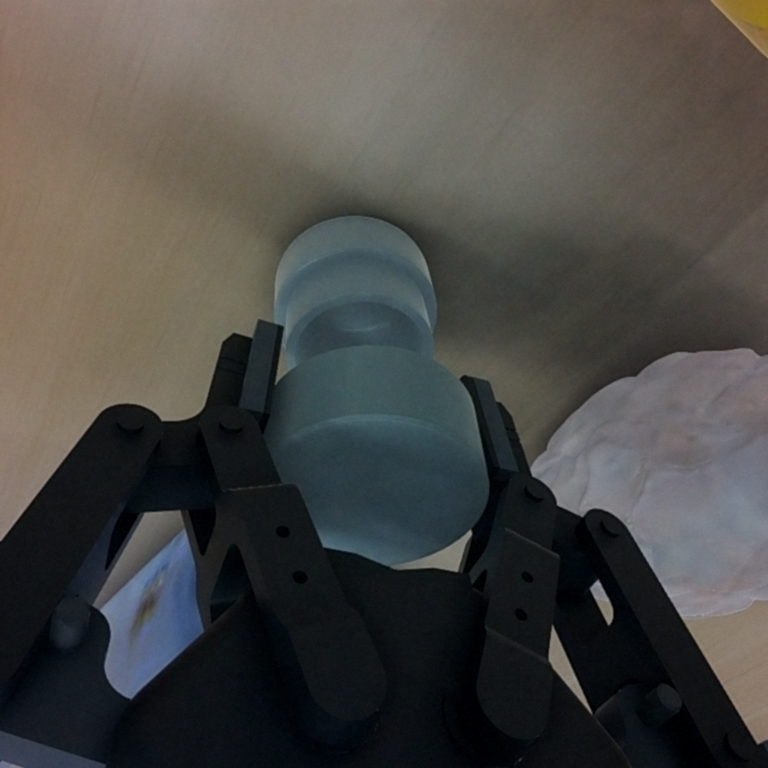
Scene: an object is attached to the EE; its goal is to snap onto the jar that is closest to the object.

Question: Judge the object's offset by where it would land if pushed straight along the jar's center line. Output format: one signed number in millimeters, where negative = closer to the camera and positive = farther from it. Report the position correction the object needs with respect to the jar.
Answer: 5
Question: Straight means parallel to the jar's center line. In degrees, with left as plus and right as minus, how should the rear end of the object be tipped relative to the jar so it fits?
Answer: -3°
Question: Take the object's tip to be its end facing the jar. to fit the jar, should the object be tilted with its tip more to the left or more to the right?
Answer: left
